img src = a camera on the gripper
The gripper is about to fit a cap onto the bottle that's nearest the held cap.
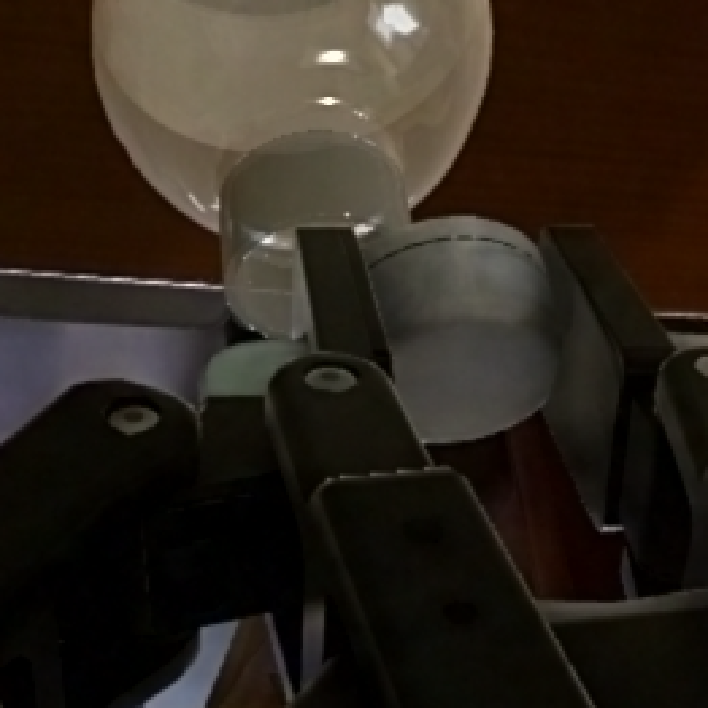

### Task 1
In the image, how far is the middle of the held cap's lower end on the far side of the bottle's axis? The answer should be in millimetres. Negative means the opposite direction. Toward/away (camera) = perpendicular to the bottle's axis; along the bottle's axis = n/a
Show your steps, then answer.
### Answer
Leading end at (440, 288), bottle at (322, 282)
Gap along the axis ≈ 8.5 mm
Pushed straight on, it lands at (430, 239)
Its miss has a component of 25.4 px towards the camera
Scale that way ≈ 5.17 px/mm
Offset = 25.4 / 5.17 = 4.9 mm
=> -4.9
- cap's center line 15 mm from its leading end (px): (458, 383)
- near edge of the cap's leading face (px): (432, 215)
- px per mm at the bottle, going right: 7.6
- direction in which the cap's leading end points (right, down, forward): [-0.06, -0.68, 0.73]
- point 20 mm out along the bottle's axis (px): (336, 403)
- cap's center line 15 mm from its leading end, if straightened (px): (459, 382)
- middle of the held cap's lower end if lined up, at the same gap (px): (328, 331)
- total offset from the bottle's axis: 15.6 mm
